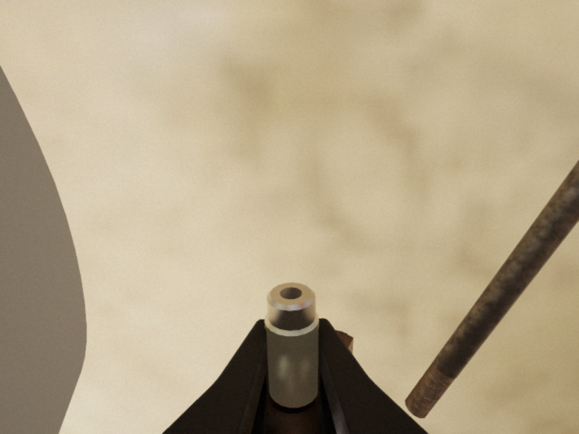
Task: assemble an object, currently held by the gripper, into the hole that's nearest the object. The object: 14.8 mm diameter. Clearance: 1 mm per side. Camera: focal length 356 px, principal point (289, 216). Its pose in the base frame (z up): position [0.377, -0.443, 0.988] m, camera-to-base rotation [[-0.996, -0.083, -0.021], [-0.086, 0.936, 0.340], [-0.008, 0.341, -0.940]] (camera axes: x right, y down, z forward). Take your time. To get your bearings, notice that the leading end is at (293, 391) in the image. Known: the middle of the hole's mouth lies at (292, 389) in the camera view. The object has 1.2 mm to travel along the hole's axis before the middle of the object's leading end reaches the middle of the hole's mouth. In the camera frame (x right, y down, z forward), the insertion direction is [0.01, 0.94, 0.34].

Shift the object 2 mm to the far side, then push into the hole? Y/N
Yes. It's already straight, so go ahead.

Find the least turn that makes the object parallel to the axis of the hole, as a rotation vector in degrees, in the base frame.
[0, 0, -1]

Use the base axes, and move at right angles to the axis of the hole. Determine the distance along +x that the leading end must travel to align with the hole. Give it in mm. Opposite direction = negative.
0

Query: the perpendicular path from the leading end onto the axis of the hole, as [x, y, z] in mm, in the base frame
[0.4, 0.0, -2.0]
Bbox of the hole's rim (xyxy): [264, 369, 320, 413]
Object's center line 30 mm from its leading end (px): (291, 306)
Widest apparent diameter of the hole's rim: 55 px
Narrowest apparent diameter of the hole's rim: 44 px
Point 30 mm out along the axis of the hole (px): (291, 305)
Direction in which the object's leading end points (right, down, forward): [0.03, 0.94, 0.34]
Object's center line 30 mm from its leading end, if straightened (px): (292, 306)
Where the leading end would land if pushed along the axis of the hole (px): (293, 395)
